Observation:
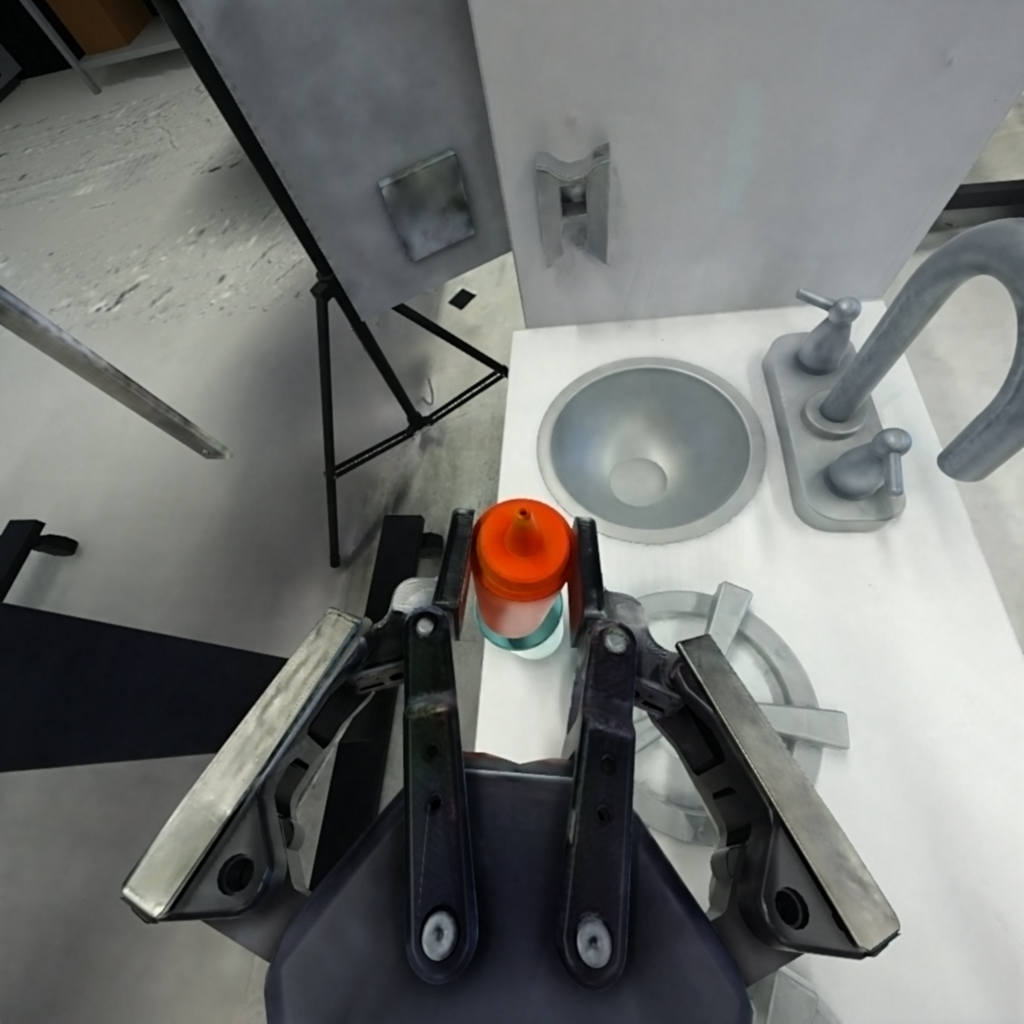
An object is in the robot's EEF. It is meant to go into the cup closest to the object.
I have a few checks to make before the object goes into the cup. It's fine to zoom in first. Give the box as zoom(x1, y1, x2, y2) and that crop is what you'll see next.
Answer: zoom(340, 460, 630, 750)
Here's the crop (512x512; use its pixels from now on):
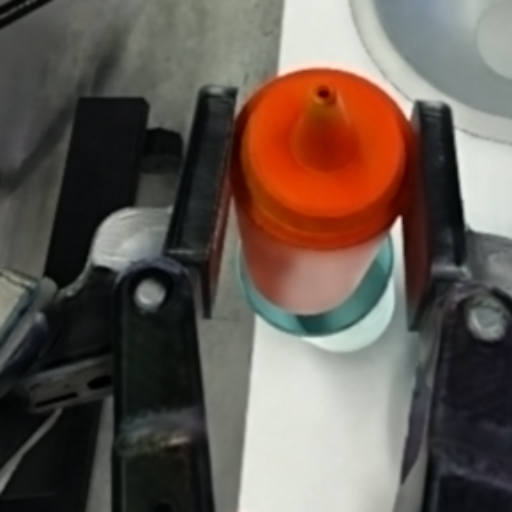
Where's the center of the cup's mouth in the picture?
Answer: [313, 254]
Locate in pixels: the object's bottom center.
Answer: [305, 252]
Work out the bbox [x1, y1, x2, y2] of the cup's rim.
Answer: [239, 181, 389, 332]
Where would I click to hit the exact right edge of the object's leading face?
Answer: [365, 252]
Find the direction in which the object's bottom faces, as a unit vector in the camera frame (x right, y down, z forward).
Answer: [-0.04, 0.40, 0.92]
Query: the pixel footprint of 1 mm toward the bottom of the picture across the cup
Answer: 3.4
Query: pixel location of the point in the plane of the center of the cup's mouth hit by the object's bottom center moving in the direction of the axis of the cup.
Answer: [311, 262]
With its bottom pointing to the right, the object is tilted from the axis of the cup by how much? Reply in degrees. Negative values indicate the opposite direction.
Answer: -12
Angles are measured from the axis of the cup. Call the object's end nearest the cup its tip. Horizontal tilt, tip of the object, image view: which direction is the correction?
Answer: Right
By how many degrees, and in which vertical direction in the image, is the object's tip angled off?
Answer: 2° up
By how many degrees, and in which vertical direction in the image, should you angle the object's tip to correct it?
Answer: 2° down
